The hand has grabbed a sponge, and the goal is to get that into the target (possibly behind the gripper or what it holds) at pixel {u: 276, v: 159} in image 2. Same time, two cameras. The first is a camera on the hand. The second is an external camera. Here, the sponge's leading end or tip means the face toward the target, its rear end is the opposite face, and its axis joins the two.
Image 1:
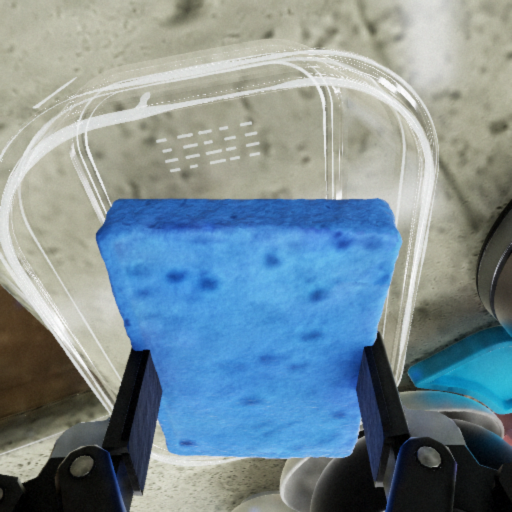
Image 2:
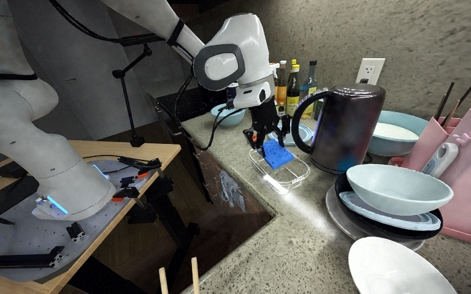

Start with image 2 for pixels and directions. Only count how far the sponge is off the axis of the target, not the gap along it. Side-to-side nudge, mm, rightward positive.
8 mm
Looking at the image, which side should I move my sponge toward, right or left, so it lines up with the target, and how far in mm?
Right, 8 mm
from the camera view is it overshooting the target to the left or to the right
to the left
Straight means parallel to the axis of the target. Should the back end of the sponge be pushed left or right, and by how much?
Right, 11°
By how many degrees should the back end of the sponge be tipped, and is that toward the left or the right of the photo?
11°, toward the right.
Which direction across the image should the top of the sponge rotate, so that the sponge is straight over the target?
Right
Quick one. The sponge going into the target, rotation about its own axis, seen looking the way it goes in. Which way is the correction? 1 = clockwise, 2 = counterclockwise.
2
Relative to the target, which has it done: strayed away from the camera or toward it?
away
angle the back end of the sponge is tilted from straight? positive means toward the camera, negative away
+6°
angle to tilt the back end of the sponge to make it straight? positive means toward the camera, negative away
-6°
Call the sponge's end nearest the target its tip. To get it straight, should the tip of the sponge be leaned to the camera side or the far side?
Lean it 6° to the camera side.
